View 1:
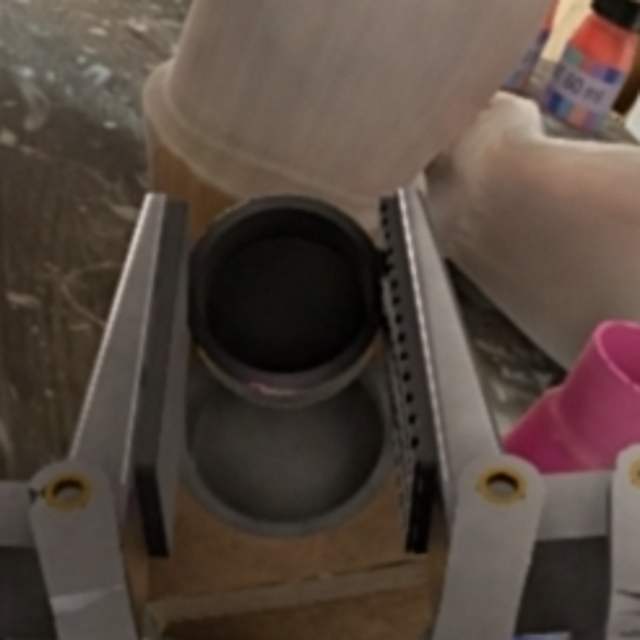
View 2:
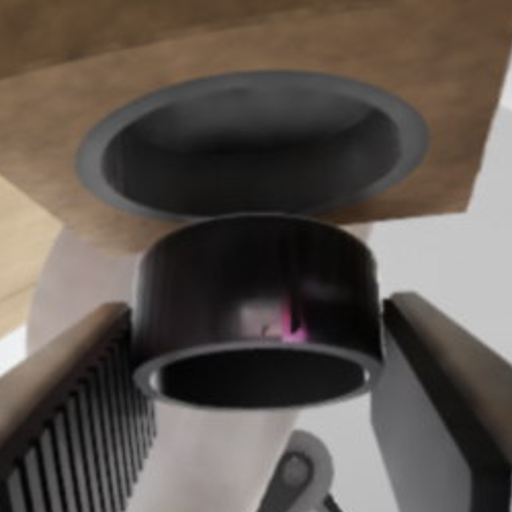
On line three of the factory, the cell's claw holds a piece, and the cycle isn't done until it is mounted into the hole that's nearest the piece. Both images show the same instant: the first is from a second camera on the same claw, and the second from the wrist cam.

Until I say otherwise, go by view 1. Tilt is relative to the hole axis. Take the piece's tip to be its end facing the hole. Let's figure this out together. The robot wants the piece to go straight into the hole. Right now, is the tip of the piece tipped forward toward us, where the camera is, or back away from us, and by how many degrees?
Back away from us, 8.6 degrees.

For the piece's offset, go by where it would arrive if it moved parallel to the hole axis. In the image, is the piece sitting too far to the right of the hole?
Yes

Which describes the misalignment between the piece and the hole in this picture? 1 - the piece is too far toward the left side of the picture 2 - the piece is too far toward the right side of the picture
2

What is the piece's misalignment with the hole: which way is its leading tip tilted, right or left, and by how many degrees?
Left, 1.7 degrees

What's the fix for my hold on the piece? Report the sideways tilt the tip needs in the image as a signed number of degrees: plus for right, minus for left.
1.7°

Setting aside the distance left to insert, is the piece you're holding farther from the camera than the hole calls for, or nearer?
Farther

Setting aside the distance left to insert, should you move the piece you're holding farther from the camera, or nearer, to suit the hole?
Nearer
